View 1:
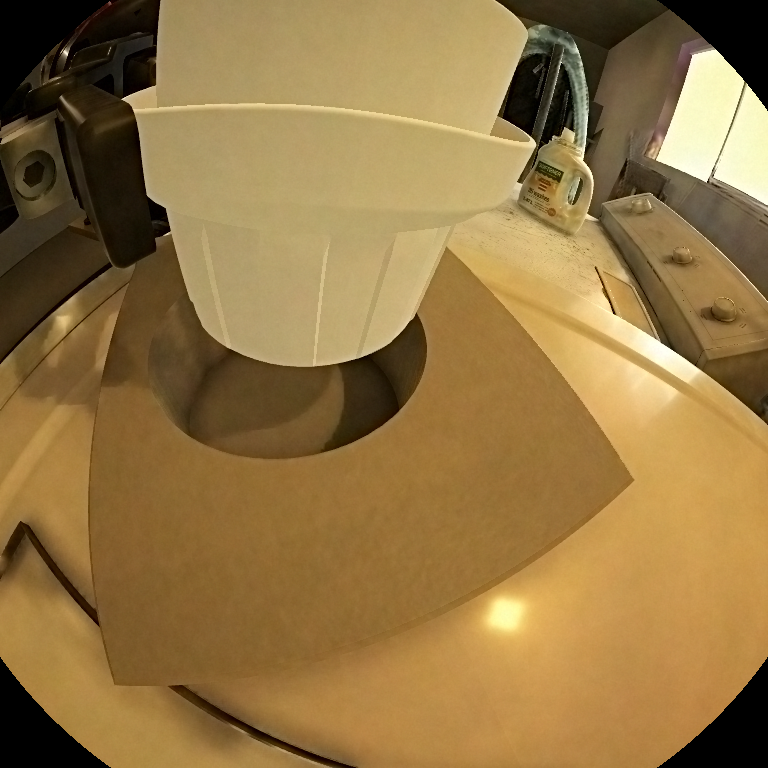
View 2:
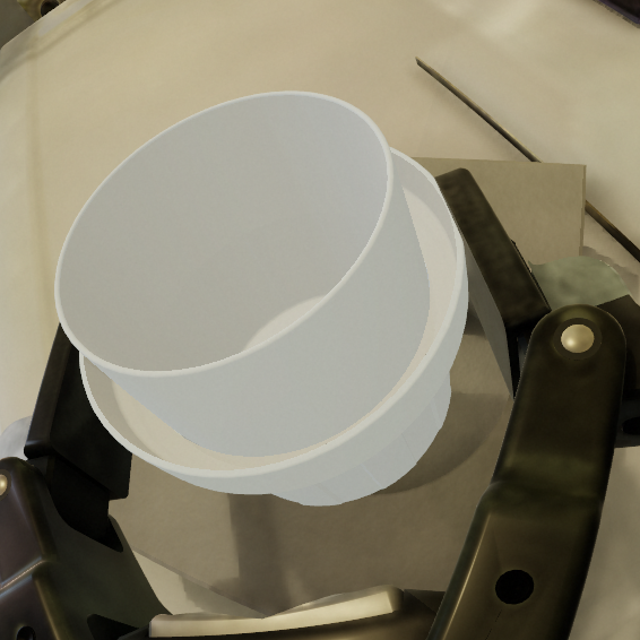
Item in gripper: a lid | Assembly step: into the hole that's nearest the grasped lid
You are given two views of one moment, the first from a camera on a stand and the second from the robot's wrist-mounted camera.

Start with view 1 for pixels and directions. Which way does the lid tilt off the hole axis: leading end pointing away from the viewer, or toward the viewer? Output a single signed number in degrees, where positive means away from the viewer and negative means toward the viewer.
6
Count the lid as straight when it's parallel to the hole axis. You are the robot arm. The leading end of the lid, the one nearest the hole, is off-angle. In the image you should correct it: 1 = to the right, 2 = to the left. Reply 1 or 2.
1
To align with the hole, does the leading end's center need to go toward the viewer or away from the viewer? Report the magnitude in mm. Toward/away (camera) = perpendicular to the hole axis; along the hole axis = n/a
12.4 mm toward
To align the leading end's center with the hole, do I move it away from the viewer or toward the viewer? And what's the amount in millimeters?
12.4 mm toward
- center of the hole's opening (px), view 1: [284, 325]
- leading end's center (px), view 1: [305, 276]
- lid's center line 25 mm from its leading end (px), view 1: [314, 185]
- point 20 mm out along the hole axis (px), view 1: [280, 249]
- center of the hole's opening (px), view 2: [378, 360]
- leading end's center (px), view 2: [330, 390]
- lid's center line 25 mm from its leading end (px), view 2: [294, 338]
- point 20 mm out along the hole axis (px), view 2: [356, 328]
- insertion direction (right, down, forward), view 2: [0.34, 0.58, 0.74]
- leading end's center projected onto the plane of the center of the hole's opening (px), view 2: [337, 396]
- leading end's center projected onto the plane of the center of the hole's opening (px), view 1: [305, 293]
